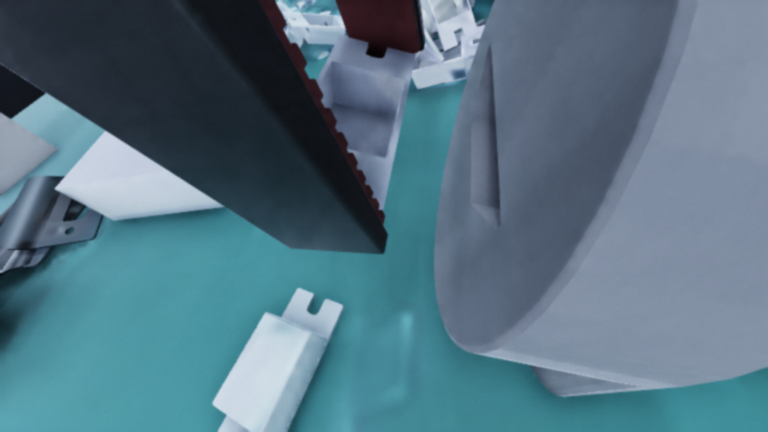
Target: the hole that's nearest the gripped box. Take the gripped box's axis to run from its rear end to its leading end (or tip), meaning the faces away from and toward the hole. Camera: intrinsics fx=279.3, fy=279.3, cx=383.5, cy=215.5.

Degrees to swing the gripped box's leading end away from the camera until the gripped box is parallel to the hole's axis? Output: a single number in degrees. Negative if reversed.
-1
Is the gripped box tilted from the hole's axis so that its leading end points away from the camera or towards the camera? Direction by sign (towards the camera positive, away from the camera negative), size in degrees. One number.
-1
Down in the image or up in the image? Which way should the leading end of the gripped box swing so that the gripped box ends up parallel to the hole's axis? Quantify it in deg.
1° up
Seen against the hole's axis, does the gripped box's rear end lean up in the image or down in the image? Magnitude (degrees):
1° up
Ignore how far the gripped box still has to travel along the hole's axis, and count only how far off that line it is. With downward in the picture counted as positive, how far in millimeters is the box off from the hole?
+3.9 mm
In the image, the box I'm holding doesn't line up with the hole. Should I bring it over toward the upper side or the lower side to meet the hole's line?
upper
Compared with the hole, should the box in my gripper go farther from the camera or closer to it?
It should go closer to the camera.
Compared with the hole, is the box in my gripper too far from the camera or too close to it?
It's too far from the camera.
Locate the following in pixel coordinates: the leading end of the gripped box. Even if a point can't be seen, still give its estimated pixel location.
x=399, y=135
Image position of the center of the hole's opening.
x=481, y=135
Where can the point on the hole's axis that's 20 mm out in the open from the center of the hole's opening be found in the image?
x=404, y=120
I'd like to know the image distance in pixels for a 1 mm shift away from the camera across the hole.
1.0
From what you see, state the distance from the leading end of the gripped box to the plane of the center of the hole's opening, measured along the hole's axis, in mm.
20.6
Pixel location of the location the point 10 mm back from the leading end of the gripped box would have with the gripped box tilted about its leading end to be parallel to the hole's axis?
x=364, y=129
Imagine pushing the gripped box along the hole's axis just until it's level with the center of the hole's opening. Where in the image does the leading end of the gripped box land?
x=472, y=149
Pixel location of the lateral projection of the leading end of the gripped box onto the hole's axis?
x=401, y=120
